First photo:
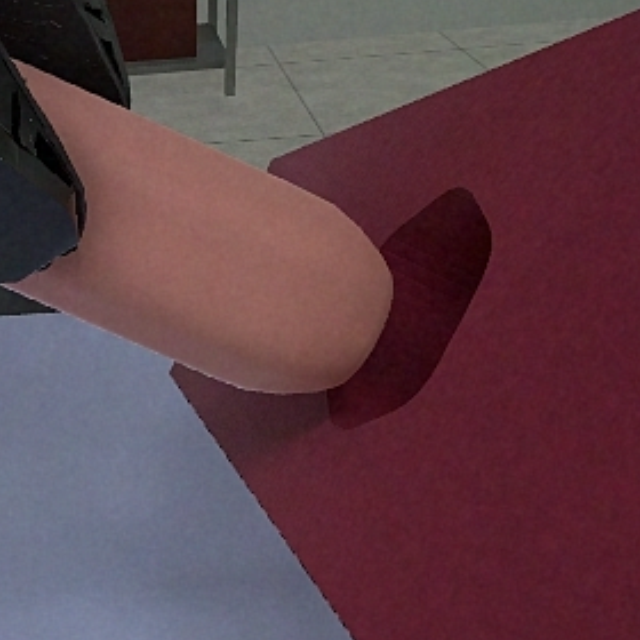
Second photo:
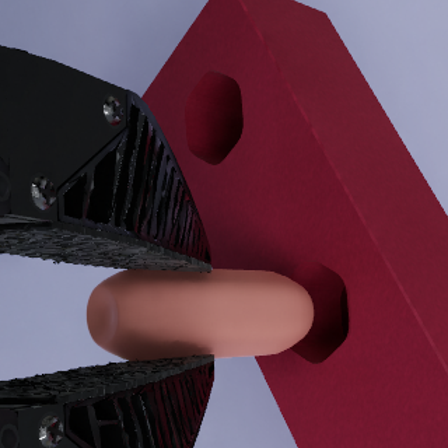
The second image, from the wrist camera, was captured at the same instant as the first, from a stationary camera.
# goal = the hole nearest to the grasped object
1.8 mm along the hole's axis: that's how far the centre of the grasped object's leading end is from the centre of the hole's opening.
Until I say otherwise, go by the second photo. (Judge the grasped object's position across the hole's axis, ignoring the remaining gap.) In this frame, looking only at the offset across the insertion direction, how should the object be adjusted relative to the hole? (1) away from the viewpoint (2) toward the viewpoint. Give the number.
2

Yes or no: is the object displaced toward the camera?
No

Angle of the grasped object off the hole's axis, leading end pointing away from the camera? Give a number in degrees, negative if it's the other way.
-1.0

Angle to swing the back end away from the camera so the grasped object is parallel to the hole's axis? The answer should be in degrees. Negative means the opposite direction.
-1.0
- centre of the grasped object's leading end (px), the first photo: (356, 328)
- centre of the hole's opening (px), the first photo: (396, 309)
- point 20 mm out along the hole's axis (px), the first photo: (213, 223)
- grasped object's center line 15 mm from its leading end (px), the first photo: (223, 269)
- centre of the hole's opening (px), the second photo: (312, 311)
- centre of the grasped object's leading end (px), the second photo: (296, 312)
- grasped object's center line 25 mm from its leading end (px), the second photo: (214, 313)
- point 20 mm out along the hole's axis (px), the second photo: (250, 311)
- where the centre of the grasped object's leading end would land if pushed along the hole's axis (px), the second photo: (302, 312)
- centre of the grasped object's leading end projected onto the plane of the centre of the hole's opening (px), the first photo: (372, 336)

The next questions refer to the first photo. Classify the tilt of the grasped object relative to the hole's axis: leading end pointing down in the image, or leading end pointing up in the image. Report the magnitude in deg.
1.2° up

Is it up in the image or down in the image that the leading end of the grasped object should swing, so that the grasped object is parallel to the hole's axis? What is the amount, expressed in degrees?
1.2° down
